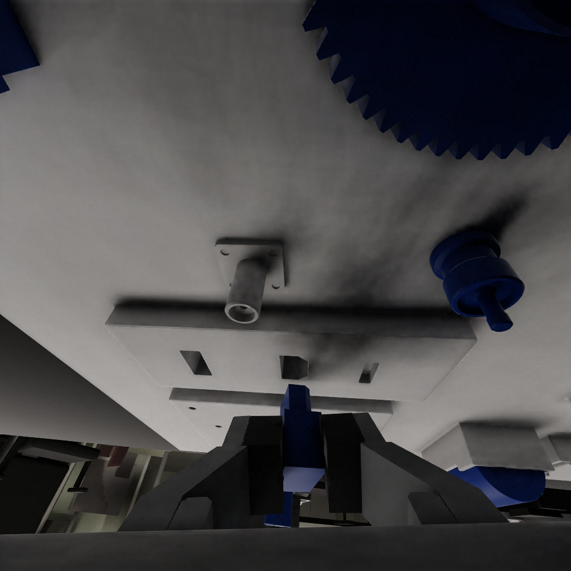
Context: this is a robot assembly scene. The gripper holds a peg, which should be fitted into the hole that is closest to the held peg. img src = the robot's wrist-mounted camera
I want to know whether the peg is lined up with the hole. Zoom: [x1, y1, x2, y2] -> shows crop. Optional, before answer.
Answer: [190, 340, 390, 540]
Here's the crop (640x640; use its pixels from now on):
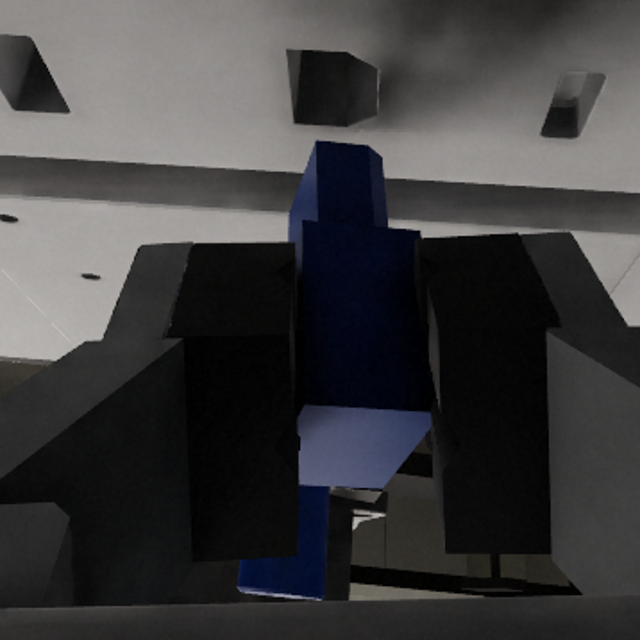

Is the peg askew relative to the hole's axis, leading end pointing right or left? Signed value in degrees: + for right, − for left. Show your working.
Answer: Leading end at (335, 182)
20 mm back along its center line: (343, 374)
If it were straight, that would be at (325, 383)
The difference has a component of 17.5 px right
At about 10.09 px/mm, that's 17.5 / 10.09 = 1.7 mm
Its back end leans asin(1.7 / 20) = 5° that way, so its leading end points left
Final answer: -5

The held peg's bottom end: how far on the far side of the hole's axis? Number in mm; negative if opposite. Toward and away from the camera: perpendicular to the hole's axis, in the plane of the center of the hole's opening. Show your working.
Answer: Leading end at (335, 182), hole at (334, 92)
Gap along the axis ≈ 7.5 mm
Pushed straight in, it lands at (338, 120)
Its miss has a component of 28.1 px farther from the camera
Scale that way ≈ 3.76 px/mm
Offset = 28.1 / 3.76 = 7.5 mm
Final answer: 7.5

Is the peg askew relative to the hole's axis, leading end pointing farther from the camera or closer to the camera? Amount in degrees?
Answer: Farther, 9°
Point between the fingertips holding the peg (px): (356, 302)
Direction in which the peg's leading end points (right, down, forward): [-0.01, -0.62, 0.79]
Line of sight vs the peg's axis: 60°
